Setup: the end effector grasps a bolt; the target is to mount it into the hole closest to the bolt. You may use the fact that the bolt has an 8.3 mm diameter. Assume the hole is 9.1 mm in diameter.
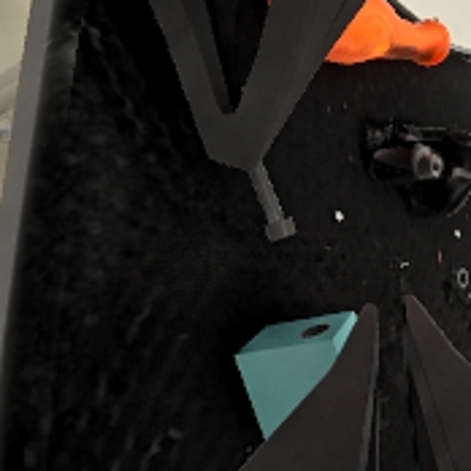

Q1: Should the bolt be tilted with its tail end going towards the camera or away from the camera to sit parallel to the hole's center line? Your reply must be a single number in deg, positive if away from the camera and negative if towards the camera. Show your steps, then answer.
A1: If it were straight, the bolt would be seen about 84° from end-on
It's seen about 86° from end-on
Its tail end leans 86 - 84 = 2° away from the camera, so its leading end points towards the camera
Final answer: -2
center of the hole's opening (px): [315, 330]
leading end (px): [284, 238]
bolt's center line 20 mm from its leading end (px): [258, 173]
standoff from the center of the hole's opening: 30.4 mm
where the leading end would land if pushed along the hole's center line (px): [314, 331]
